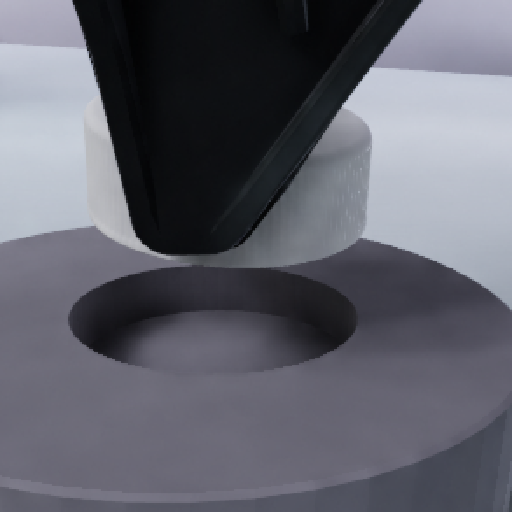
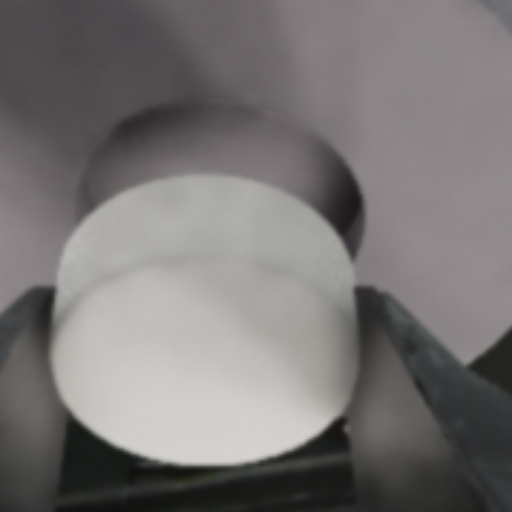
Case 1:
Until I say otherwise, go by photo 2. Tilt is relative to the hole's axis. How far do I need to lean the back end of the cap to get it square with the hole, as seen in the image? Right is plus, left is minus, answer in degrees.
-5.1°

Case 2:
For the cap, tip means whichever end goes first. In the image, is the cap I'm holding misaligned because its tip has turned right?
No

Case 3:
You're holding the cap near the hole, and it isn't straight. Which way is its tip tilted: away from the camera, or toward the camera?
away

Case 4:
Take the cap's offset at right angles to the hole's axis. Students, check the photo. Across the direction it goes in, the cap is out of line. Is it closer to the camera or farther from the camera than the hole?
Closer

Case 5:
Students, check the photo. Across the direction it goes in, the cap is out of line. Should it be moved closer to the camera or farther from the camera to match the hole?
Farther
